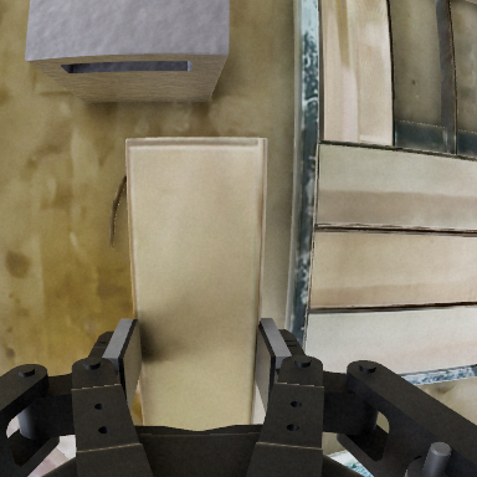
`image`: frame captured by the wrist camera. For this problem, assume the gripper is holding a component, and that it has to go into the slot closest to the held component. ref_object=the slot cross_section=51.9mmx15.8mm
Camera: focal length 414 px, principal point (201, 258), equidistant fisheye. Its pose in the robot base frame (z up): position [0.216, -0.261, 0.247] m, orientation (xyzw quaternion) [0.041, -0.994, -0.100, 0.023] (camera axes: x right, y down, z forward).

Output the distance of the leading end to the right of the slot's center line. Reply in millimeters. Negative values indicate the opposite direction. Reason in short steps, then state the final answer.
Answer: Leading end at (195, 137), slot at (127, 66)
Gap along the axis ≈ 31.0 mm
Pushed straight in, it lands at (197, 50)
Its miss has a component of 69.3 px to the right
Scale that way ≈ 2.71 px/mm
Offset = 69.3 / 2.71 = 25.6 mm
=> 25.6
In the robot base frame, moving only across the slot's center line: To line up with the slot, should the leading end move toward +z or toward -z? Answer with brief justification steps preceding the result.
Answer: Move to the right ≈ -25.6 mm, along [-1.00, -0.07, -0.07]
Move away from the viewer ≈ 24.5 mm, along [0.07, 0.00, -1.00]
z: -25.6 × -0.07 + 24.5 × -1.0 = -22.7 mm
=> -z
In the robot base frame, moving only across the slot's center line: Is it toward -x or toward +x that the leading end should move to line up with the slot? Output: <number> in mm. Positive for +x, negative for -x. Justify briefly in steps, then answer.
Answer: Move to the right ≈ -25.6 mm, along [-1.00, -0.07, -0.07]
Move away from the viewer ≈ 24.5 mm, along [0.07, 0.00, -1.00]
x: -25.6 × -1.0 + 24.5 × 0.07 = 27.3 mm
=> 27.3
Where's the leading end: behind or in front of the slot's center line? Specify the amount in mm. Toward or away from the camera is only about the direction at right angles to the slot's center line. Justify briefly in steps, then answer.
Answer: Leading end at (195, 137), slot at (127, 66)
Gap along the axis ≈ 31.0 mm
Pushed straight in, it lands at (197, 50)
Its miss has a component of 17.6 px toward the viewer
Scale that way ≈ 0.72 px/mm
Offset = 17.6 / 0.72 = 24.4 mm
=> In front, 24.4 mm
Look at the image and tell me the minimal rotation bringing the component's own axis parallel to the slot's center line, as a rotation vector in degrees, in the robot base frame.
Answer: [6, 0, -1]
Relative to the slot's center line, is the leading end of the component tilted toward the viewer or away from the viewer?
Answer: Toward
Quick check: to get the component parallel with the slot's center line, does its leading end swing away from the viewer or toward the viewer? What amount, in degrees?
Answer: Away, 5°
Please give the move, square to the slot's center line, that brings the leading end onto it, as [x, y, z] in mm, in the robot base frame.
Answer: [27.2, 1.9, -22.7]
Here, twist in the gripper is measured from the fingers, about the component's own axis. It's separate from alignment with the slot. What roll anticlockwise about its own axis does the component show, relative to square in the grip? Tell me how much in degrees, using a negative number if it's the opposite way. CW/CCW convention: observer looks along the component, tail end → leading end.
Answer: 16
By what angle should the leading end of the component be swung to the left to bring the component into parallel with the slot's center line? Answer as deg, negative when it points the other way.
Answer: -2
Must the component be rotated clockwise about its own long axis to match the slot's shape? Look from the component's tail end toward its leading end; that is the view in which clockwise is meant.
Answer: Yes
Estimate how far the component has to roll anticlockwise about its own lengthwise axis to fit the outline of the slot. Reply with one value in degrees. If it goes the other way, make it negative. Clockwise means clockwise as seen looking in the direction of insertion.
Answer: -18
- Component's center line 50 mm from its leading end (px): (196, 277)
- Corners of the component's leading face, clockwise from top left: (123, 138), (137, 137), (268, 137), (264, 138)
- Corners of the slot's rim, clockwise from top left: (58, 64), (192, 61), (191, 71), (69, 73)
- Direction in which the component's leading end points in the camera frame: [0.00, -0.96, -0.30]
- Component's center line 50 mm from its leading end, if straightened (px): (193, 281)
